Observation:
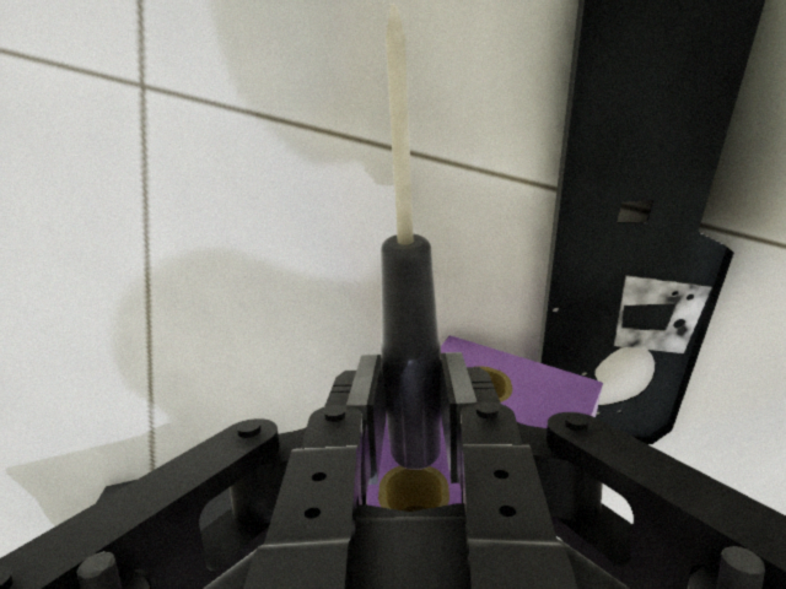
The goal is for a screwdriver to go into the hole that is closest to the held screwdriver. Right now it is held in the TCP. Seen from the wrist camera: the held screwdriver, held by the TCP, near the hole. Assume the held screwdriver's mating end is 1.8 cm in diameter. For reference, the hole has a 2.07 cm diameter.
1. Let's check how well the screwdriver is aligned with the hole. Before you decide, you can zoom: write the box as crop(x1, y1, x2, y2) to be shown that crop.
crop(290, 250, 620, 580)
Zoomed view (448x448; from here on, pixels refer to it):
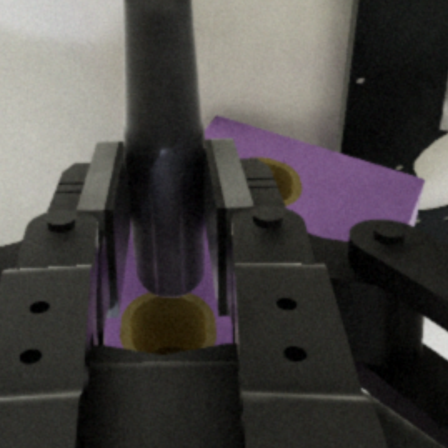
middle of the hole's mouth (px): (168, 327)
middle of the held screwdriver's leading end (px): (170, 275)
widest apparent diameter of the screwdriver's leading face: 63 px
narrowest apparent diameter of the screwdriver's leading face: 50 px
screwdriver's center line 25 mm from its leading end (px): (167, 204)
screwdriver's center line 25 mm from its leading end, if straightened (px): (167, 204)
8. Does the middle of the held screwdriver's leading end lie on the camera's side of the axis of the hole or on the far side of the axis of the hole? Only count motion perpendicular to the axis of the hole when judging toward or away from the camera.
far side
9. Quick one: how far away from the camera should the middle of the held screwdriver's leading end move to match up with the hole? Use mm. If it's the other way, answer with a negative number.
-5.2
